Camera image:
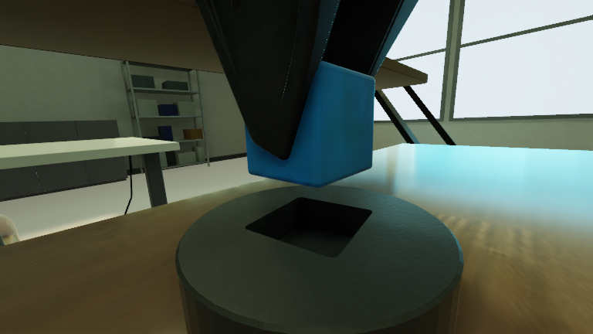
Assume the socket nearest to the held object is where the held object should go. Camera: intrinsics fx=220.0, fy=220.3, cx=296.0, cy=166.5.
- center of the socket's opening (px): [312, 218]
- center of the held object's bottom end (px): [311, 171]
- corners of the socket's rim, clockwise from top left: [242, 227], [299, 196], [374, 210], [335, 259]
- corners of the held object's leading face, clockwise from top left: [246, 174], [307, 161], [374, 168], [318, 190]
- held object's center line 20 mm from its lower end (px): [309, 107]
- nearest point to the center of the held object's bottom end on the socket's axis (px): [310, 169]
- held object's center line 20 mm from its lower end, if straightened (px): [309, 107]
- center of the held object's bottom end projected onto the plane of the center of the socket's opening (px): [312, 222]

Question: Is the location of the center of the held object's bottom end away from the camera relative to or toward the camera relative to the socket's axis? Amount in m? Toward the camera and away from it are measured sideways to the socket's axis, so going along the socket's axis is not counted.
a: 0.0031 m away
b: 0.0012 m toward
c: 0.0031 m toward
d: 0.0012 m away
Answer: c

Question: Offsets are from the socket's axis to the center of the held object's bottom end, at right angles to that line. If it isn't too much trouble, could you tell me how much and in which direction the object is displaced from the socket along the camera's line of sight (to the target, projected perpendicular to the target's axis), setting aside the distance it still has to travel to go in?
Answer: 3.1 mm toward the camera

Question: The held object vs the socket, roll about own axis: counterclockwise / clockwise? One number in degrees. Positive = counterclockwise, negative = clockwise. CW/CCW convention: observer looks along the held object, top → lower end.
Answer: -9

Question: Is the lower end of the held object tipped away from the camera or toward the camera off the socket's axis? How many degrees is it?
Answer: toward, 1°

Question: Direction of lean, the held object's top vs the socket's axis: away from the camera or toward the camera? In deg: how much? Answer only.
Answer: away, 1°
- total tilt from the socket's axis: 1°
